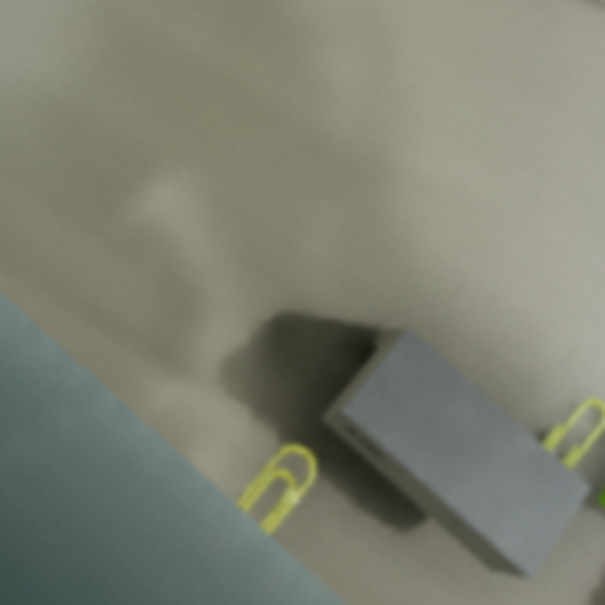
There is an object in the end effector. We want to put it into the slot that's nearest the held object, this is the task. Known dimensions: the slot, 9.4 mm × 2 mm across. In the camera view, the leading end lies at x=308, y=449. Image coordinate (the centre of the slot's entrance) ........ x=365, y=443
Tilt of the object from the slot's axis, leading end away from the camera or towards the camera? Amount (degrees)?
6° towards
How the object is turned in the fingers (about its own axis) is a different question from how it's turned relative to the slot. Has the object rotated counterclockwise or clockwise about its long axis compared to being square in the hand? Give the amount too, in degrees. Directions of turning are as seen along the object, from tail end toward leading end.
Can't tell exactly from this view: somewhere between 13° clockwise and 21° counterclockwise. I'd look again from closer, or from another side.
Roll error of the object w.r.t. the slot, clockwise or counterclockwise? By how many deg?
Hard to tell from this view: probably between 10° clockwise and 24° counterclockwise. A closer look or another angle would help.
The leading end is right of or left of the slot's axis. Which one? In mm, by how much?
7.6 mm left
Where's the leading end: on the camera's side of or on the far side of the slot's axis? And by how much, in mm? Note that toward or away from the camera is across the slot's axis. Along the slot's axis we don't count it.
Can't tell exactly from this view: somewhere between 8.0 mm to the camera's side and 5.0 mm to the far side. A closer look or another angle would help.
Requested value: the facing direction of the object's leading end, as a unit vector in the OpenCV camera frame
[0.65, -0.72, 0.23]
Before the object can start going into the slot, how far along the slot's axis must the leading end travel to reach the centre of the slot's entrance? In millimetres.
8.4 mm
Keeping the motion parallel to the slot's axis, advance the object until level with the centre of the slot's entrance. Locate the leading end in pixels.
x=335, y=415
